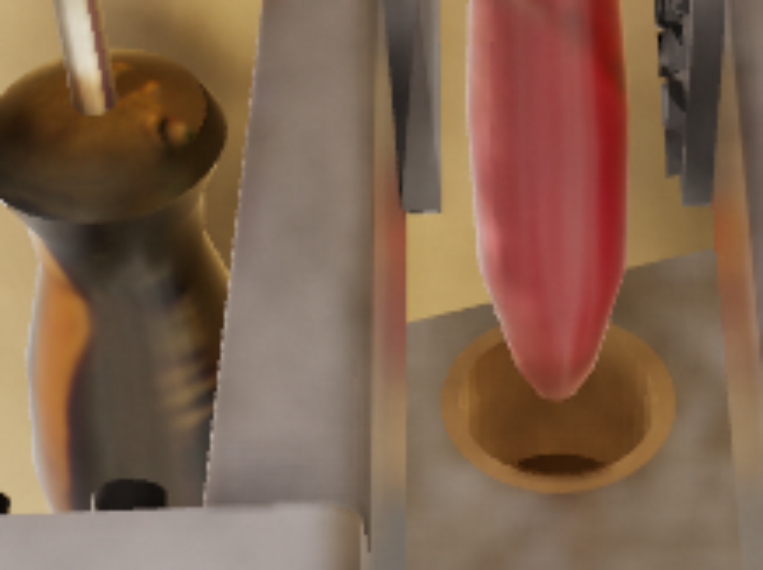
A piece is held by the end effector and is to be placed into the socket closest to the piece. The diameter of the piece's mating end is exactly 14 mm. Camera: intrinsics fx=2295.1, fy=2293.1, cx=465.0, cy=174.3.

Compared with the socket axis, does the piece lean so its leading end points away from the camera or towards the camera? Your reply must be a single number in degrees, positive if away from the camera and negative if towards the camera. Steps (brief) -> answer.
Leading end at (556, 385)
30 mm back along its center line: (548, 150)
If it were straight, that would be at (555, 165)
The difference has a component of 14.8 px away from the camera
At about 7.71 px/mm, that's 14.8 / 7.71 = 1.9 mm
Its rear end leans asin(1.9 / 30) = 4° that way, so its leading end points towards the camera
Answer: -4

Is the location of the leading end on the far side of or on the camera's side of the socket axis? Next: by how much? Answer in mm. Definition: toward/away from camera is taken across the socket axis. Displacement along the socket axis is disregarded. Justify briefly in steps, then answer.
Leading end at (556, 385), socket at (557, 399)
Gap along the axis ≈ 4.7 mm
Pushed straight in, it lands at (556, 416)
Its miss has a component of 17.0 px towards the camera
Scale that way ≈ 7.68 px/mm
Offset = 17.0 / 7.68 = 2.2 mm
Answer: 2.2 mm to the camera's side

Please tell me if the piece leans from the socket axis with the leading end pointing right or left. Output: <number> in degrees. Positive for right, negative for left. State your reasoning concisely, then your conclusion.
Leading end at (556, 385)
30 mm back along its center line: (548, 150)
If it were straight, that would be at (555, 165)
The difference has a component of 6.6 px left
At about 11.2 px/mm, that's 6.6 / 11.2 = 0.6 mm
Its rear end leans asin(0.6 / 30) = 1° that way, so its leading end points right
Answer: 1

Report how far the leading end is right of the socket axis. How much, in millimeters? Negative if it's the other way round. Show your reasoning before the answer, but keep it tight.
Leading end at (556, 385), socket at (557, 399)
Gap along the axis ≈ 4.7 mm
Pushed straight in, it lands at (556, 416)
Its miss has a component of 1.1 px left
Scale that way ≈ 10.03 px/mm
Offset = 1.1 / 10.03 = 0.1 mm
Answer: -0.1

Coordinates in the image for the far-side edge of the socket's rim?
(557, 326)

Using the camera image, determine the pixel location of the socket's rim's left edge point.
(459, 400)

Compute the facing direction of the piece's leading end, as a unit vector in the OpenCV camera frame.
[0.05, 0.76, 0.65]

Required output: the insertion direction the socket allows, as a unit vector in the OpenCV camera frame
[0.03, 0.72, 0.69]

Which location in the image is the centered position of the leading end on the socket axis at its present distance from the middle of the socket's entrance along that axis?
(557, 368)
